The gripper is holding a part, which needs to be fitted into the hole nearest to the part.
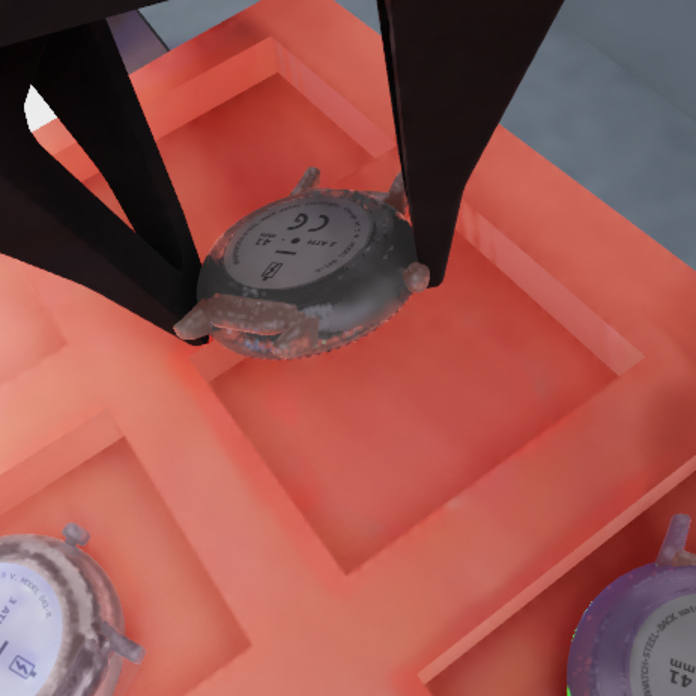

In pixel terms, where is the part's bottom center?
[311, 287]

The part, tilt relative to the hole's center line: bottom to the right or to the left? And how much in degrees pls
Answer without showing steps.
6.8 degrees right

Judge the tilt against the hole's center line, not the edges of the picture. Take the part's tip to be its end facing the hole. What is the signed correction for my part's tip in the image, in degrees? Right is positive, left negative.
-6.8°

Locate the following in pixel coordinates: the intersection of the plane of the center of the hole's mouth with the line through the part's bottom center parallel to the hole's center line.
[318, 318]

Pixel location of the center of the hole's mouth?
[406, 357]

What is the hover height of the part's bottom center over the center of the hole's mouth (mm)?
10.3

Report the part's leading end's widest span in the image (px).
226

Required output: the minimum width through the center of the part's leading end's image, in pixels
133

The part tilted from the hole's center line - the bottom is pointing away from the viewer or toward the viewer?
toward

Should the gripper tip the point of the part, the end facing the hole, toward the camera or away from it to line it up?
Away from it

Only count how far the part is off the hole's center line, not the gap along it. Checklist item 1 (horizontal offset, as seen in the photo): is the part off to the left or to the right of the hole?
Left

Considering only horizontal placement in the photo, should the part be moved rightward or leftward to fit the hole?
It should be moved rightward.

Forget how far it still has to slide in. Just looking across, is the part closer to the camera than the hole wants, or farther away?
farther away

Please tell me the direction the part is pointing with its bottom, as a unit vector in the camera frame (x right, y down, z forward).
[0.26, 0.71, 0.66]

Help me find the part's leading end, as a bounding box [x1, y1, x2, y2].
[205, 220, 423, 366]
